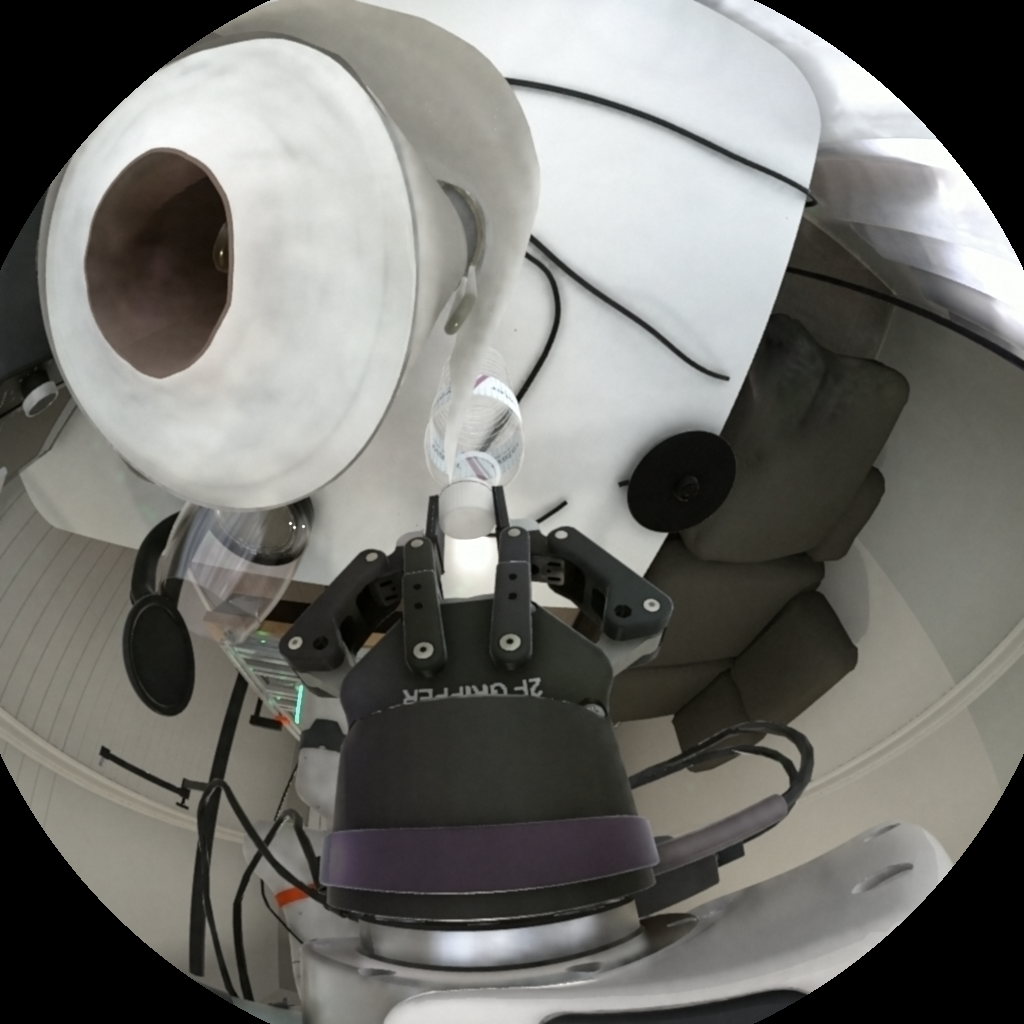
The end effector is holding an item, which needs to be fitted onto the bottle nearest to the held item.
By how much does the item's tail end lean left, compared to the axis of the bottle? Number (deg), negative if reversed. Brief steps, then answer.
Leading end at (466, 496)
10 mm back along its center line: (467, 511)
If it were straight, that would be at (465, 508)
The difference has a component of 1.1 px right
At about 2.07 px/mm, that's 1.1 / 2.07 = 0.5 mm
Its tail end leans asin(0.5 / 10) = 3° that way, so its leading end points left
Answer: -3
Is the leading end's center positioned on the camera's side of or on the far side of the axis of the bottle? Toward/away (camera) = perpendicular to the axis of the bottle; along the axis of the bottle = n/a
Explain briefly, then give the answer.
Leading end at (466, 496), bottle at (475, 492)
Gap along the axis ≈ 5.9 mm
Pushed straight on, it lands at (466, 489)
Its miss has a component of 2.8 px towards the camera
Scale that way ≈ 1.58 px/mm
Offset = 2.8 / 1.58 = 1.8 mm
Answer: camera's side
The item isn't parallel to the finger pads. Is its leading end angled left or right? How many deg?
0°
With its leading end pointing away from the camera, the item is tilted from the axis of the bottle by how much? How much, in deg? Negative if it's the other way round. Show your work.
If it were straight, the item would be seen about 36° from end-on
It's seen about 47° from end-on
Its tail end leans 47 - 36 = 11° away from the camera, so its leading end points towards the camera
Answer: -11
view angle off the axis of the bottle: 36°
